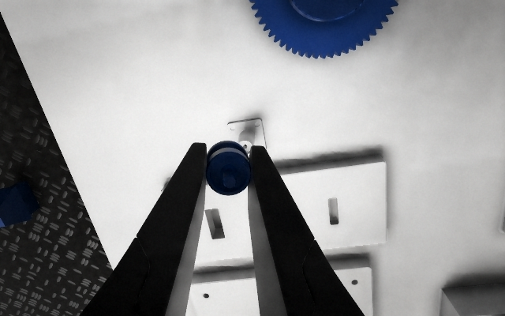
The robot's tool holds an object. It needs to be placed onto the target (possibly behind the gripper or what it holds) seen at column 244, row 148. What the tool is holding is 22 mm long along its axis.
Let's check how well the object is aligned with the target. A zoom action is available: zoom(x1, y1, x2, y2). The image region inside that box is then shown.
zoom(150, 90, 300, 240)
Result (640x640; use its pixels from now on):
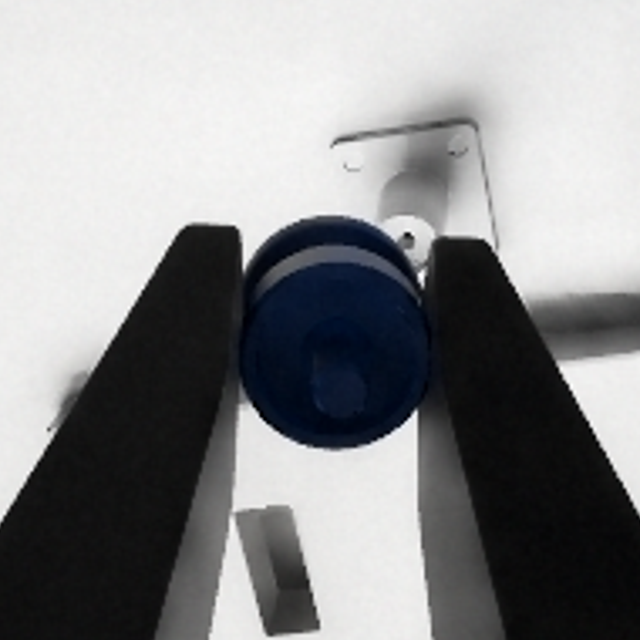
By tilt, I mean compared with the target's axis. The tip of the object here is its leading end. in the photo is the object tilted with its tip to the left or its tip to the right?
left
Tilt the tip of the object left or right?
Right
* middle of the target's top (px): (405, 249)
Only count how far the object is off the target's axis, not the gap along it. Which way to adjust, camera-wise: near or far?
Far.
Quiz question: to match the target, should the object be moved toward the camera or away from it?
Away from it
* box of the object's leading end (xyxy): [237, 214, 421, 392]
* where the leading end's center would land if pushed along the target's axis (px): (372, 168)
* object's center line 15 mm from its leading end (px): (337, 358)
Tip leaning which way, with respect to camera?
Away from the camera.
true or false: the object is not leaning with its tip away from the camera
false
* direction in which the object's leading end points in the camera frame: [-0.11, -0.24, 0.96]
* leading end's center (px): (330, 304)
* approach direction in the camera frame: [0.05, -0.39, 0.92]
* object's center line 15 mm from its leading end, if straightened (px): (303, 390)
